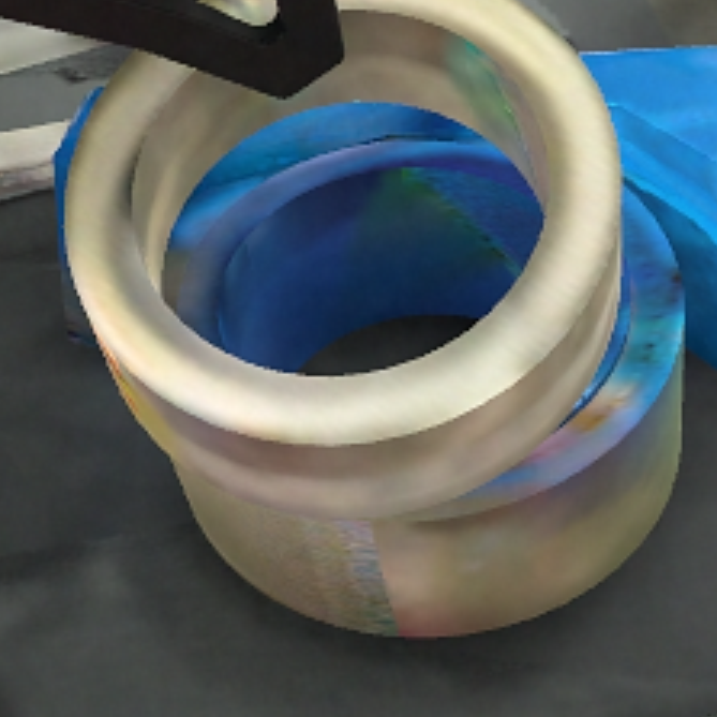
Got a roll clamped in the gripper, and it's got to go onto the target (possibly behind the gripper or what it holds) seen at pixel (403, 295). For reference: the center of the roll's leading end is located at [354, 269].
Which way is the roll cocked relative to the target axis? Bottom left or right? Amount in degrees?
4 degrees right
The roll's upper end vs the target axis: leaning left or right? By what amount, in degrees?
4 degrees left
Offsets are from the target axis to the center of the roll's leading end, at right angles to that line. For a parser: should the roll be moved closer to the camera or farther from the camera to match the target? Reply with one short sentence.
It should be moved farther from the camera.
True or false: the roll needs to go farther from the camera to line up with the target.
True
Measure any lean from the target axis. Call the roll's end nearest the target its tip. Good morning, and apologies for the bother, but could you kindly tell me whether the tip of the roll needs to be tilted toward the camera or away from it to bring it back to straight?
Toward
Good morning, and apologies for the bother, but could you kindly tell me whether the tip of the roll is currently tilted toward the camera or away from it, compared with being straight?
Away
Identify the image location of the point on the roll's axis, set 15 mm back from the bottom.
[344, 224]
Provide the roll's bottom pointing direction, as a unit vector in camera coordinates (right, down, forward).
[0.13, 0.43, 0.89]
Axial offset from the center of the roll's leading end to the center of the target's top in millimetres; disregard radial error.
23.5 mm
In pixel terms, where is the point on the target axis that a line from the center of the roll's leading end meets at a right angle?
[398, 218]
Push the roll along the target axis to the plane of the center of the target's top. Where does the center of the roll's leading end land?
[361, 344]
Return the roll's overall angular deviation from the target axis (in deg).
7
